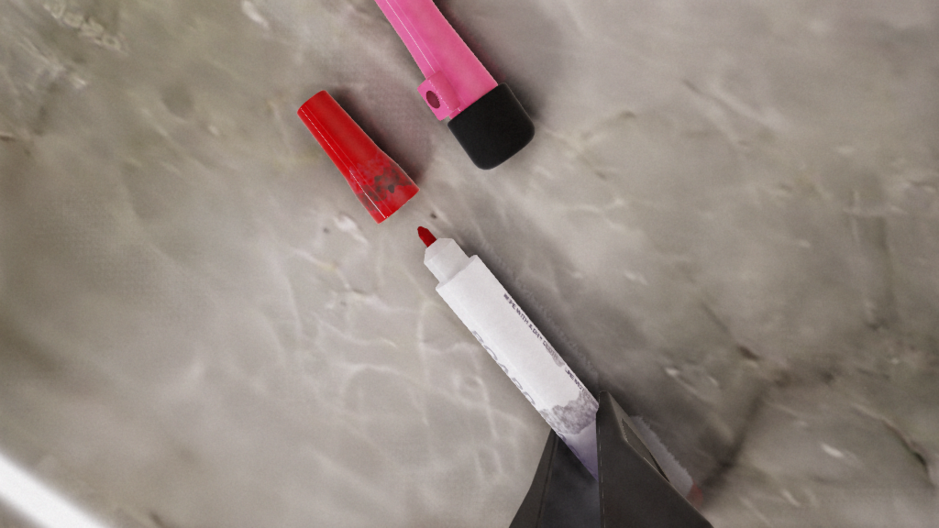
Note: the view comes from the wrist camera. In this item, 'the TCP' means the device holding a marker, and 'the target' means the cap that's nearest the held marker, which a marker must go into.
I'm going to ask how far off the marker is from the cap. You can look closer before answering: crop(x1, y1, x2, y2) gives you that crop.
crop(360, 170, 520, 330)
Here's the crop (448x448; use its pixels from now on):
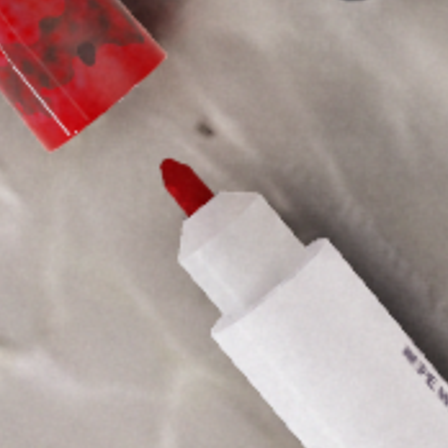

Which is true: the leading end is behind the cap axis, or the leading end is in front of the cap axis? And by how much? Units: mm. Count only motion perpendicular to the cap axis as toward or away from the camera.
Unclear from this view: probably between 20.0 mm in front and 6.0 mm behind. A closer look or another angle would help.

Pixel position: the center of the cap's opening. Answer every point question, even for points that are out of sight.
[109, 105]

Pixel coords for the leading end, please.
[162, 159]

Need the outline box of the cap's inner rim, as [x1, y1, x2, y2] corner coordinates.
[55, 60, 162, 149]

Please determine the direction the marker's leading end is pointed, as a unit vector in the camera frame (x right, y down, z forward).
[-0.63, -0.76, -0.13]
